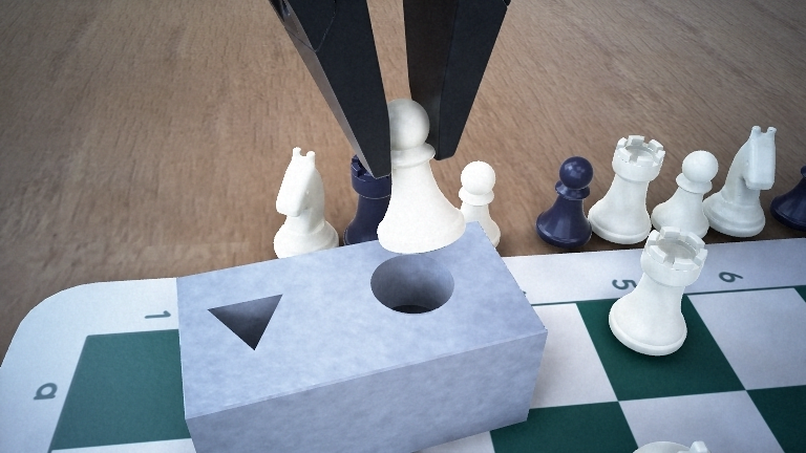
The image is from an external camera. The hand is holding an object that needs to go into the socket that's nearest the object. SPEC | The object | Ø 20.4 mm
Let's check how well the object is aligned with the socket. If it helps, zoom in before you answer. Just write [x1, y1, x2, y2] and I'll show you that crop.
[250, 70, 570, 390]
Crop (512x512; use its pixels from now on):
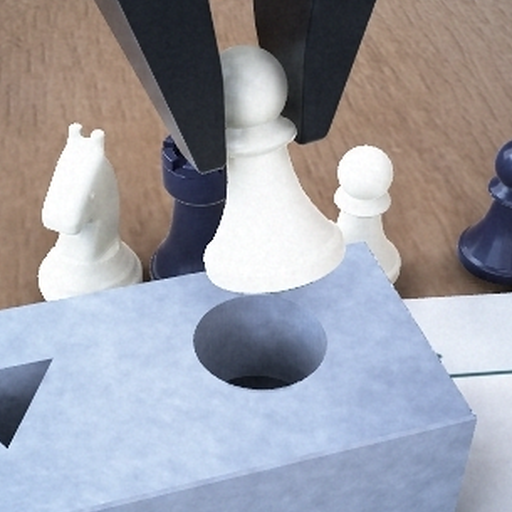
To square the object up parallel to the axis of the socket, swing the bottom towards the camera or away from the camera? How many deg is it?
15° away
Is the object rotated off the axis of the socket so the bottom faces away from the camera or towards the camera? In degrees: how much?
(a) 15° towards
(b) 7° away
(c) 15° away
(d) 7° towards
a
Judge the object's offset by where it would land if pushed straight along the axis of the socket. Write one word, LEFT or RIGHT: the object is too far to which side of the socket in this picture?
RIGHT
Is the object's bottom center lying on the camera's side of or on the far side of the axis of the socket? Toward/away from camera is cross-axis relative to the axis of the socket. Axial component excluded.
camera's side
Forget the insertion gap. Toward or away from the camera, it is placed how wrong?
Too much toward the camera
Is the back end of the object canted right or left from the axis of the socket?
left
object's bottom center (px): (276, 264)
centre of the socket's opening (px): (260, 340)
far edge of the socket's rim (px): (262, 295)
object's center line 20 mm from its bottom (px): (253, 135)
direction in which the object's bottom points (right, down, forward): [0.17, 0.90, 0.40]
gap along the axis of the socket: 19 mm
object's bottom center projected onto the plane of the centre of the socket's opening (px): (271, 354)
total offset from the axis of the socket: 4 mm
